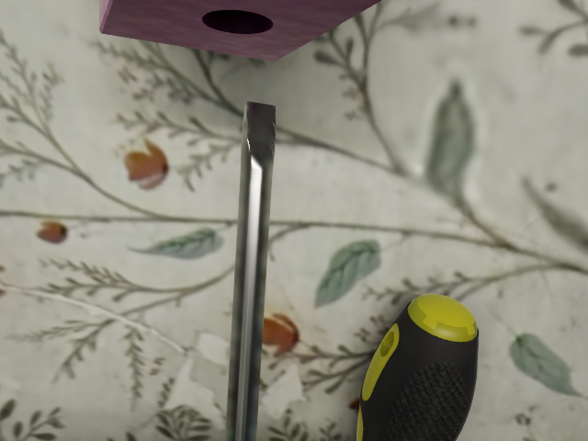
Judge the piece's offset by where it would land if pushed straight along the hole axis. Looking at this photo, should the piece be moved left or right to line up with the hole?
It should be moved left.
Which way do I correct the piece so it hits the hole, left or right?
left
